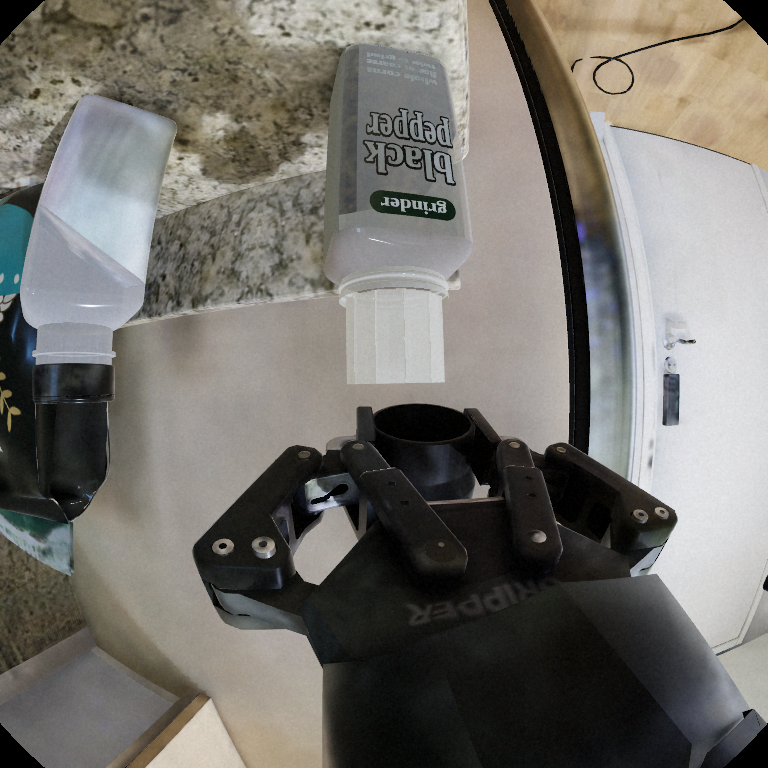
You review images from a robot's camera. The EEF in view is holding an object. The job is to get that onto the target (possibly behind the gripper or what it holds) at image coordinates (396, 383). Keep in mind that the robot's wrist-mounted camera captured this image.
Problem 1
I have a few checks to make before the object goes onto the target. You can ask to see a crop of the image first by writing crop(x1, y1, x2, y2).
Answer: crop(290, 340, 510, 560)
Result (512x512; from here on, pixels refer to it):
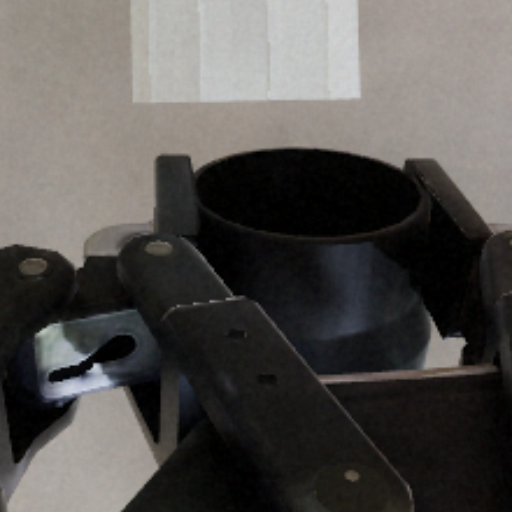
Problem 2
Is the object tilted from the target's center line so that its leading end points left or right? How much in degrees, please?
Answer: Right, 3°
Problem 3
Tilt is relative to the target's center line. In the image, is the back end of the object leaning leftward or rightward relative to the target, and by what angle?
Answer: Leftward, 3°
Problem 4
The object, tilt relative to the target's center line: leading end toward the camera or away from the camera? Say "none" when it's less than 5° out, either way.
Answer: Toward
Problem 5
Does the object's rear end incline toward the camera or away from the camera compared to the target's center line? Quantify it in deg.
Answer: Away, 17°
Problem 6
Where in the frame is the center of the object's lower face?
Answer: (307, 187)
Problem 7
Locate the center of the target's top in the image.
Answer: (247, 101)
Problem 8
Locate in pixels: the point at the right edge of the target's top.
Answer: (361, 99)
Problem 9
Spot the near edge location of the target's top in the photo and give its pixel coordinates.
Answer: (243, 101)
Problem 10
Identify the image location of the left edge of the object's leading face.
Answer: (183, 183)
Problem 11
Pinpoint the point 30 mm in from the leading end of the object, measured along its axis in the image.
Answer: (299, 322)
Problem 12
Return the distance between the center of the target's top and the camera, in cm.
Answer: 14.9 cm
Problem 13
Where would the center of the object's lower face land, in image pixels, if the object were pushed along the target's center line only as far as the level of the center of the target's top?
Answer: (306, 100)
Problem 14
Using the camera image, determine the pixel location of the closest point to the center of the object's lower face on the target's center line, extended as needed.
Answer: (249, 191)
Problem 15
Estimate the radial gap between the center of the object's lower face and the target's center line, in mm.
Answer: 12.3 mm
